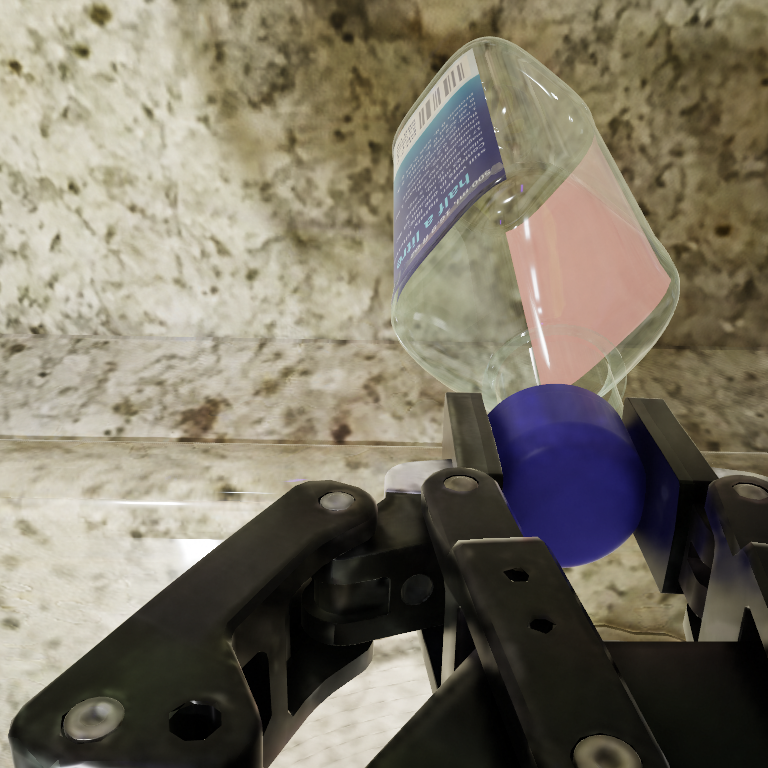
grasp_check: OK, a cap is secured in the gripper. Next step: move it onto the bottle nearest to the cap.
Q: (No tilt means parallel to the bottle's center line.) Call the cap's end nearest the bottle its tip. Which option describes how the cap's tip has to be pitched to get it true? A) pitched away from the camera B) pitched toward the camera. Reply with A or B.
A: B
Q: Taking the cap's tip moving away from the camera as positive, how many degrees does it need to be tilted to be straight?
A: -12°
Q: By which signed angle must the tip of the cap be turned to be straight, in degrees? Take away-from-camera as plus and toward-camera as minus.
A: -12°
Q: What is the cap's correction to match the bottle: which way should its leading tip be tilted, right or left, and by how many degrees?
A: Right, 3 degrees
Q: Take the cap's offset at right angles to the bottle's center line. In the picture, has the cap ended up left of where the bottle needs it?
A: Yes
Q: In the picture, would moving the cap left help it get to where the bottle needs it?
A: No
